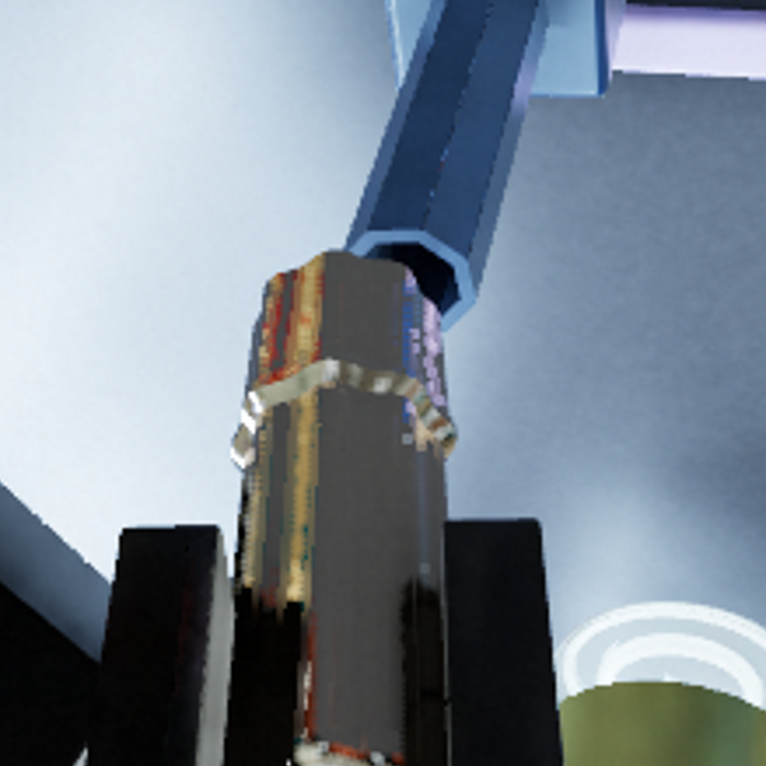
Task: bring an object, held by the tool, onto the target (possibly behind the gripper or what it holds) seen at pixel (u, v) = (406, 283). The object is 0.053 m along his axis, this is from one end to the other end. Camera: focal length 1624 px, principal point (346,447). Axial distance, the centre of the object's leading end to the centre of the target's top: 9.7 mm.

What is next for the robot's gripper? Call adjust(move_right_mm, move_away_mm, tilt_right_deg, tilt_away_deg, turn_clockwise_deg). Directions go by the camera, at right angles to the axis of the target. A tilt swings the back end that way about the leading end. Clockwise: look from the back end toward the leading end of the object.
adjust(4.1, 1.6, -11, 7, 0)
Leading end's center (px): (345,326)
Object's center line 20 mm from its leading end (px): (342,481)
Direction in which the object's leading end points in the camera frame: [0.01, -0.68, 0.74]
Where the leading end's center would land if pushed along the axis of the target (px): (368,257)
